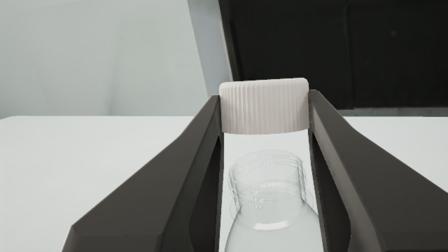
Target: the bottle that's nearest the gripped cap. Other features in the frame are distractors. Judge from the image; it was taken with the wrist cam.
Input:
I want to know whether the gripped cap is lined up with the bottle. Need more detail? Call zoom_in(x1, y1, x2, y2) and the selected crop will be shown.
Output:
zoom_in(140, 40, 330, 230)
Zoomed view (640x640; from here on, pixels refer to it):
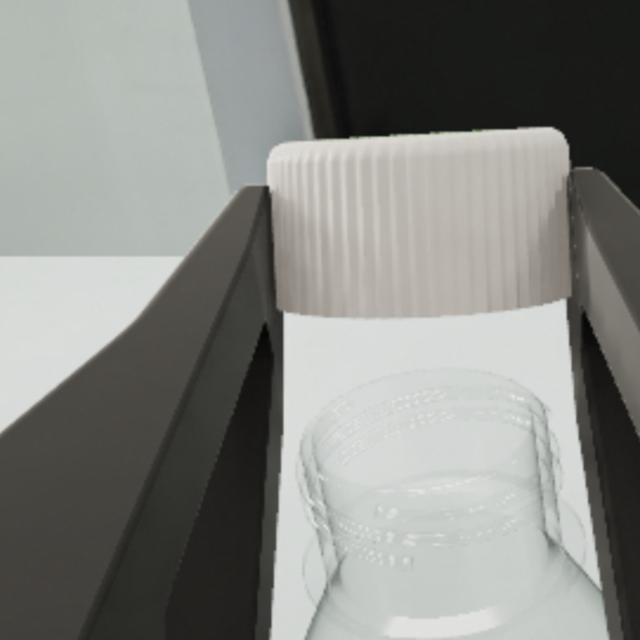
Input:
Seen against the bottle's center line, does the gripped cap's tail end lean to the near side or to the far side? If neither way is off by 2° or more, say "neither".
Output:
far side
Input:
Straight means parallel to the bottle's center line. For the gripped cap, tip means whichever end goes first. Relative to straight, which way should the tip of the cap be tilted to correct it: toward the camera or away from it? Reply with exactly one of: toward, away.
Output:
away
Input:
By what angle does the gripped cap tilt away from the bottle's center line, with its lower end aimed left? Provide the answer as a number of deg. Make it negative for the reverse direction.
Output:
6.5
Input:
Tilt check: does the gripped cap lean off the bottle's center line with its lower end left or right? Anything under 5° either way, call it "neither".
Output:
left
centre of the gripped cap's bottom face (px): (422, 296)
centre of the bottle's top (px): (421, 425)
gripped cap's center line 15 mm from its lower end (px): (416, 154)
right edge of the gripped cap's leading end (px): (574, 289)
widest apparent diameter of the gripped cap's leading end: 302 px
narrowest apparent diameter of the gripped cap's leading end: 38 px
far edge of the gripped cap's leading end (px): (414, 280)
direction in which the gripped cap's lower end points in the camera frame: [0.06, 0.99, 0.12]
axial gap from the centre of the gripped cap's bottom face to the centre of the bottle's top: 15.6 mm
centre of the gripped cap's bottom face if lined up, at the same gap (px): (399, 299)
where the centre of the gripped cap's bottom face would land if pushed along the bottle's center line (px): (443, 424)
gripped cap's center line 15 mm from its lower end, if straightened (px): (401, 164)
